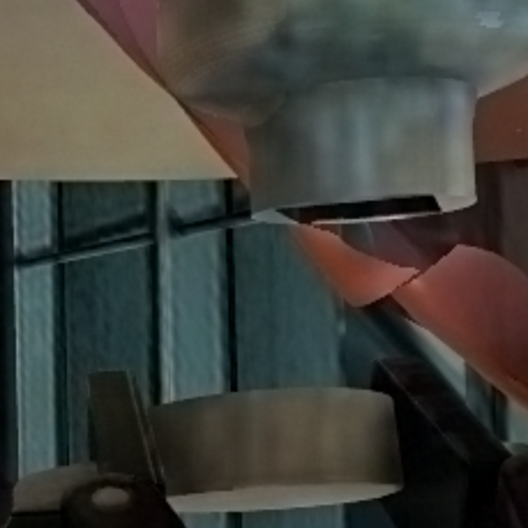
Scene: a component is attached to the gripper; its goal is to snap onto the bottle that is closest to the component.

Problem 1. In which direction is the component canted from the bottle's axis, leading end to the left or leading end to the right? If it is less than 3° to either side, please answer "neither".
left
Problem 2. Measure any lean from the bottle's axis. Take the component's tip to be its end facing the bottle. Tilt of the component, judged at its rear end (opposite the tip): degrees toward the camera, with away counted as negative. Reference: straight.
12°
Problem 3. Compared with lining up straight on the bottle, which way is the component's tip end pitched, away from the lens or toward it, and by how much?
Away from the lens, 12°
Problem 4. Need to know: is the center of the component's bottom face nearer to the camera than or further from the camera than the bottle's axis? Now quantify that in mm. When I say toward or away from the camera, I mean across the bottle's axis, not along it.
Unclear from this view: probably between 2 mm nearer and 10 mm further. A closer look or another angle would help.
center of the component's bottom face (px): (256, 413)
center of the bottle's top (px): (360, 210)
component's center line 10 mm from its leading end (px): (263, 480)
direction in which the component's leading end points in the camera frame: [-0.05, -0.96, 0.27]
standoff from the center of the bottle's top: 29 mm
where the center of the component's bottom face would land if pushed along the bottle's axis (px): (248, 221)
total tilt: 13°
